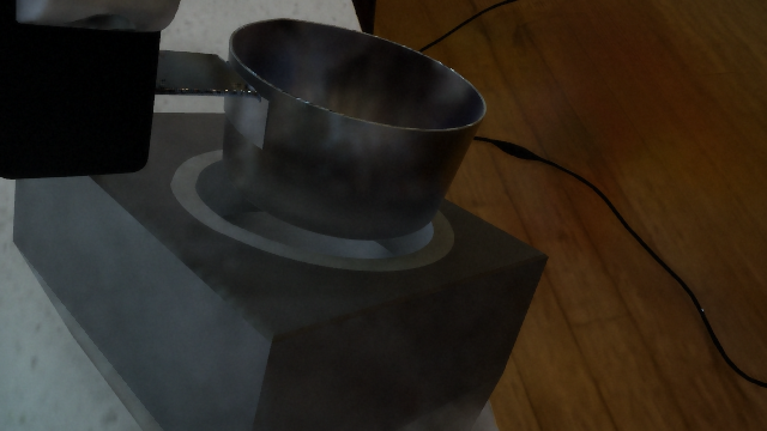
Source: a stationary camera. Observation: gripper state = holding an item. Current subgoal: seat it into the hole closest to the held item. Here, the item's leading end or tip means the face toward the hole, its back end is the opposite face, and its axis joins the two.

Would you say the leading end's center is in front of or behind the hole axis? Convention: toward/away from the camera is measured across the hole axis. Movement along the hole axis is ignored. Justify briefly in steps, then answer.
Leading end at [332, 178], hole at [318, 200]
Gap along the axis ≈ 5.0 mm
Pushed straight in, it lands at [328, 198]
Its miss has a component of 4.4 px away from the viewer
Scale that way ≈ 1.54 px/mm
Offset = 4.4 / 1.54 = 2.9 mm
So: Behind
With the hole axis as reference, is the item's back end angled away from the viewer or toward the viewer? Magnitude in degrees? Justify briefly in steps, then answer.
Leading end at [332, 178]
20 mm back along its center line: [353, 100]
If it were straight, that would be at [352, 96]
The difference has a component of 2.9 px toward the viewer
At about 0.96 px/mm, that's 2.9 / 0.96 = 3.0 mm
Its back end leans asin(3.0 / 20) = 9° that way, so its leading end points away from the viewer
So: Toward, 9°
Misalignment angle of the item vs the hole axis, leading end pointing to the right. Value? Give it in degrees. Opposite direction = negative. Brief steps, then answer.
Leading end at [332, 178]
20 mm back along its center line: [353, 100]
If it were straight, that would be at [352, 96]
The difference has a component of 1.7 px to the right
At about 4.55 px/mm, that's 1.7 / 4.55 = 0.4 mm
Its back end leans asin(0.4 / 20) = 1° that way, so its leading end points to the left
So: -1
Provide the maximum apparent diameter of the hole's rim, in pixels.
242 px
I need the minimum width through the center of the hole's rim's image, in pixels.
89 px
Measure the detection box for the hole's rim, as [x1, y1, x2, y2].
[196, 155, 433, 258]
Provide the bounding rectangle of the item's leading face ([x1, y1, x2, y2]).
[221, 127, 437, 243]
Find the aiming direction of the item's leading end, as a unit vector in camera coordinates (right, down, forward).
[-0.26, 0.83, 0.50]
